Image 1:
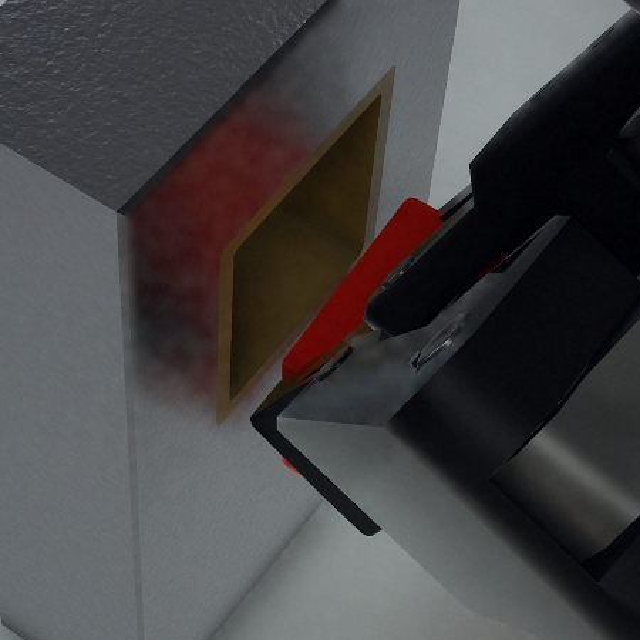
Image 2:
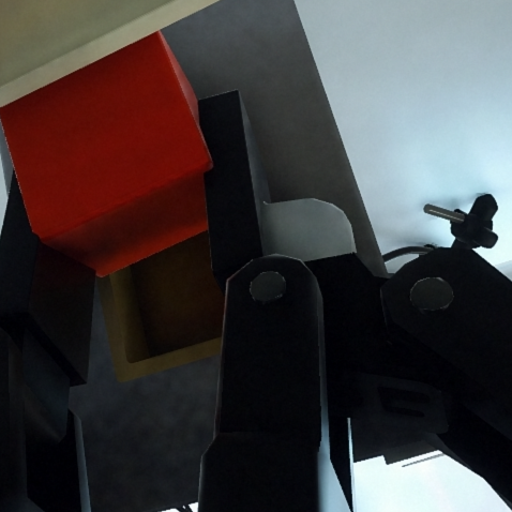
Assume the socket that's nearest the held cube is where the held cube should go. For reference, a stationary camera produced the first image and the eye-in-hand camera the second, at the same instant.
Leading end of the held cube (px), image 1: (341, 332)
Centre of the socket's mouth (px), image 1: (303, 250)
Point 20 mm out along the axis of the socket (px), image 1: (439, 329)
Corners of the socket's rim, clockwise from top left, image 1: (382, 91), (363, 251), (229, 403), (233, 250)
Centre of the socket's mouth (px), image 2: (186, 260)
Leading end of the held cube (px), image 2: (146, 178)
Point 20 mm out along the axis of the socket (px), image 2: (158, 234)
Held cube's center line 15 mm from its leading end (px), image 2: (120, 148)
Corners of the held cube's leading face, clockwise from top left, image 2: (56, 143), (189, 82), (245, 216), (100, 279)
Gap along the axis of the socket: 5.1 mm
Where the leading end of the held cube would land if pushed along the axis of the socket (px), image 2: (153, 186)
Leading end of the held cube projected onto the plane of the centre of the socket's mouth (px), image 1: (309, 313)
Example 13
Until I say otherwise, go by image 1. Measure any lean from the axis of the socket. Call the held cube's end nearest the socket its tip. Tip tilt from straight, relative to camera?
2.4° toward the camera.
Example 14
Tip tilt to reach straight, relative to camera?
2.4° away from the camera.
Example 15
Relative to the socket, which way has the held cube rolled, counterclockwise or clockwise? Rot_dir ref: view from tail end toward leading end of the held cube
Counterclockwise
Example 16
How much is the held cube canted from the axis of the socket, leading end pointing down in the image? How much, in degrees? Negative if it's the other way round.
0.0
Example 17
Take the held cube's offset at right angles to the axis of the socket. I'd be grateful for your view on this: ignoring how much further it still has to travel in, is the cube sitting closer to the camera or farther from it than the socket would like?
farther
